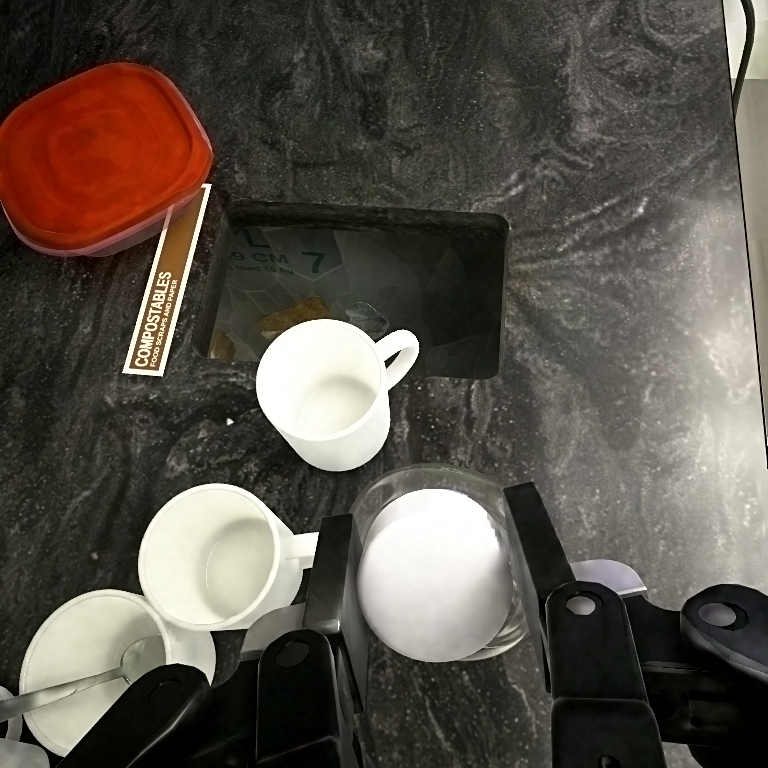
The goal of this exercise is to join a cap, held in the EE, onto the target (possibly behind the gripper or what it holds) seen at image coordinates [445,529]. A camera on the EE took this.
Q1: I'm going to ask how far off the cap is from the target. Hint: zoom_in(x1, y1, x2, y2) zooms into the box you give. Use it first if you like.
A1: zoom_in(350, 470, 590, 710)
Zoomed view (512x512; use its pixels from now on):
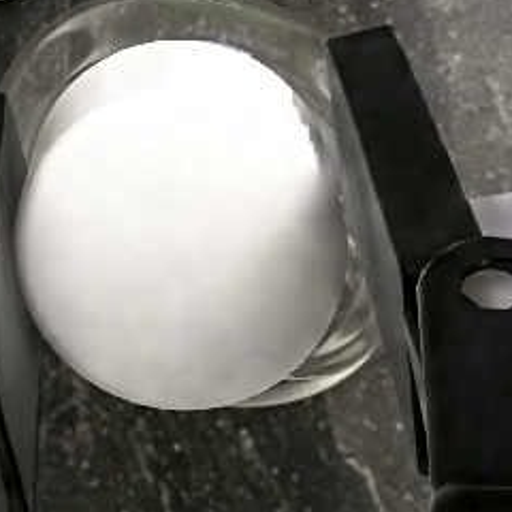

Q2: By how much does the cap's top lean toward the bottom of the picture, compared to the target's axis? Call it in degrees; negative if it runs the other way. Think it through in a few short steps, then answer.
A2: Lower end at (180, 187)
10 mm back along its center line: (179, 224)
If it were straight, that would be at (180, 175)
The difference has a component of 47.2 px toward the bottom of the picture
At about 10.45 px/mm, that's 47.2 / 10.45 = 4.5 mm
Its top leans asin(4.5 / 10) = 27° that way, so its lower end points toward the top of the picture
Answer: 27

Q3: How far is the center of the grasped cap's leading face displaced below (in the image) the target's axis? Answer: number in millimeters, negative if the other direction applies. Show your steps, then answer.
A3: Lower end at (180, 187), target at (203, 127)
Gap along the axis ≈ 11.6 mm
Pushed straight on, it lands at (179, 199)
Its miss has a component of 71.2 px toward the bottom of the picture
Scale that way ≈ 8.92 px/mm
Offset = 71.2 / 8.92 = 8.0 mm
Answer: 8.0

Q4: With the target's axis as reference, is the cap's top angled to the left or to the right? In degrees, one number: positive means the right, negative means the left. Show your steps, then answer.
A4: Lower end at (180, 187)
10 mm back along its center line: (179, 224)
If it were straight, that would be at (180, 175)
The difference has a component of 2.4 px to the left
At about 10.14 px/mm, that's 2.4 / 10.14 = 0.2 mm
Its top leans asin(0.2 / 10) = 1° that way, so its lower end points to the right
Answer: -1

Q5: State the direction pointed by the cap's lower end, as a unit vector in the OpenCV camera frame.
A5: [0.08, -0.09, 0.99]

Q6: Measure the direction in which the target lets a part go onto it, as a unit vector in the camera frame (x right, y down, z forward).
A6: [0.07, 0.37, 0.93]

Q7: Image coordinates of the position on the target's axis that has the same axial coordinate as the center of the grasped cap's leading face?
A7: (206, 110)

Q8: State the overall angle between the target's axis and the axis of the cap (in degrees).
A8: 27°
